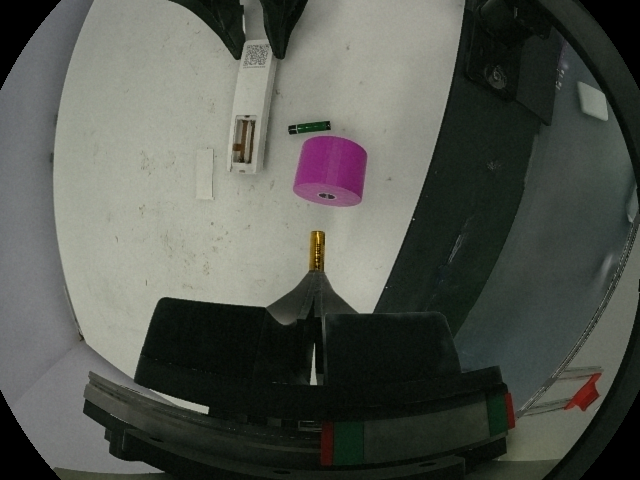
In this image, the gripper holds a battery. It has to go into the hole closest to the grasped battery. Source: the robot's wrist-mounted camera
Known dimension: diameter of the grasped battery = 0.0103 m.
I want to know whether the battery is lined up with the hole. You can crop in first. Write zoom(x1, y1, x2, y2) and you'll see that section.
zoom(260, 160, 380, 280)
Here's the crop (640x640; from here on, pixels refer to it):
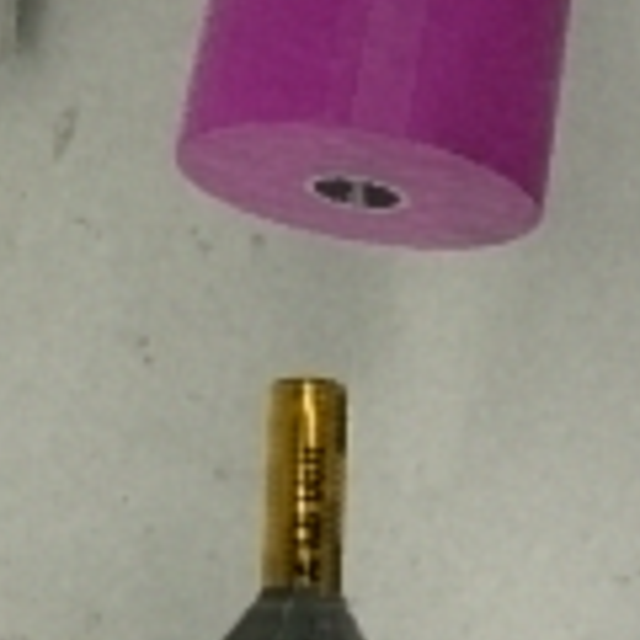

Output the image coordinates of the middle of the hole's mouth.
(356, 193)

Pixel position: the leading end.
(308, 384)

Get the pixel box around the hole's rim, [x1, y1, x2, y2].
[313, 178, 400, 207]

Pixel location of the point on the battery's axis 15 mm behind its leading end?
(304, 501)

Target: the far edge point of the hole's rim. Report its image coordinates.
(354, 205)

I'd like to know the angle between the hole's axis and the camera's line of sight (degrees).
73

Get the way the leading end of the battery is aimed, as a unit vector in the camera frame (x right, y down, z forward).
[0.03, -0.99, 0.17]

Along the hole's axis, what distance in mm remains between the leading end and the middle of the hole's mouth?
28.9 mm

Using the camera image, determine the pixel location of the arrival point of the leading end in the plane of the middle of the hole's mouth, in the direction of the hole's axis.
(346, 170)

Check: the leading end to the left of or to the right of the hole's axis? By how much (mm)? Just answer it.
1.9 mm left

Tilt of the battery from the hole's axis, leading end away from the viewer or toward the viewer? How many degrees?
3 degrees away

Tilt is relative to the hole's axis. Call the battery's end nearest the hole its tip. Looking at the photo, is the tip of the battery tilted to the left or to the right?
To the left.

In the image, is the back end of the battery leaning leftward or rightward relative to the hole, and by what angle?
Rightward, 8°

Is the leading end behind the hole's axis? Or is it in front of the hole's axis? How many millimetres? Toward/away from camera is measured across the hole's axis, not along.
Can't tell exactly from this view: somewhere between 12.0 mm in front and 1.0 mm in front. I'd look again from closer, or from another side.
